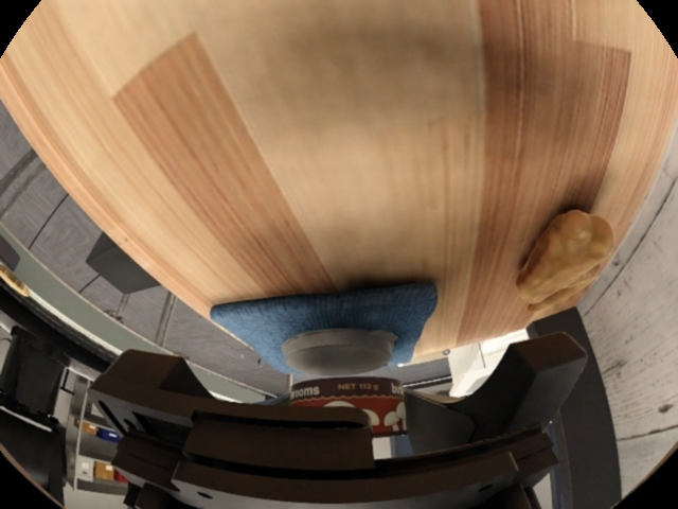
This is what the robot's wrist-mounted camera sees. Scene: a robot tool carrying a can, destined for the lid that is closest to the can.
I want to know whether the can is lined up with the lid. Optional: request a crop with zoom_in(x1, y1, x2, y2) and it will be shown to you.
zoom_in(220, 270, 440, 490)
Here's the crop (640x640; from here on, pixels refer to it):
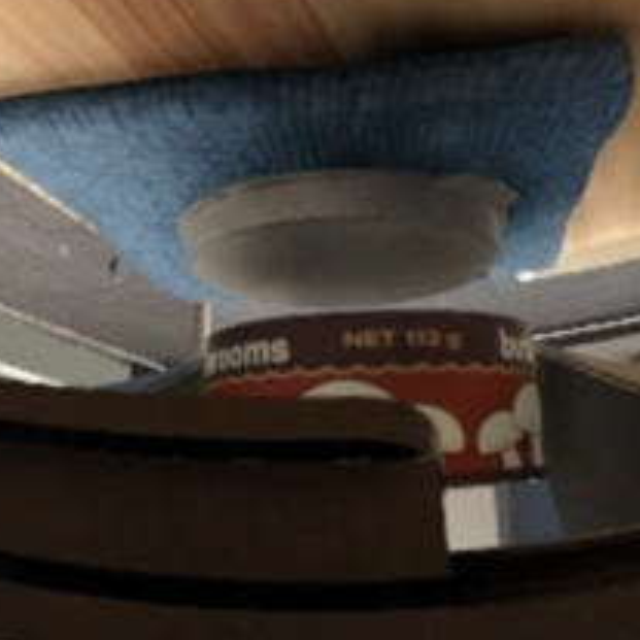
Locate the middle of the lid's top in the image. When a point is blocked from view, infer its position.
(343, 272)
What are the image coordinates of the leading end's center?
(369, 347)
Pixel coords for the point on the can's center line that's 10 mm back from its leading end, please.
(371, 394)
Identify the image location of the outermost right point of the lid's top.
(500, 262)
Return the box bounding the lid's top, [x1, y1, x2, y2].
[187, 219, 501, 309]
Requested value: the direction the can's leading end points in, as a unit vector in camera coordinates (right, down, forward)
[-0.02, -0.77, 0.64]
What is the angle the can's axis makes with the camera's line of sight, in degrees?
79°
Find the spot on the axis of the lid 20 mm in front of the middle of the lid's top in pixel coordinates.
(347, 369)
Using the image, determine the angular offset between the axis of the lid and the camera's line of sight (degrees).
73°
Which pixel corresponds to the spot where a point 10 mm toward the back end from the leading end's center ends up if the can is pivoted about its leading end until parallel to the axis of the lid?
(371, 394)
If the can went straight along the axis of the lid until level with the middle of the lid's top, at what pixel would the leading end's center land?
(366, 281)
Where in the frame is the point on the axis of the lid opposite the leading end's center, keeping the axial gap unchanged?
(346, 341)
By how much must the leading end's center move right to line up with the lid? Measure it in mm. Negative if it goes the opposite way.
-4
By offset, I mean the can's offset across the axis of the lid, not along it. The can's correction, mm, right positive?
-4 mm
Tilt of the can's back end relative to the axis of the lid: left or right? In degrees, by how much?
left, 1°
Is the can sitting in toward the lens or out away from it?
out
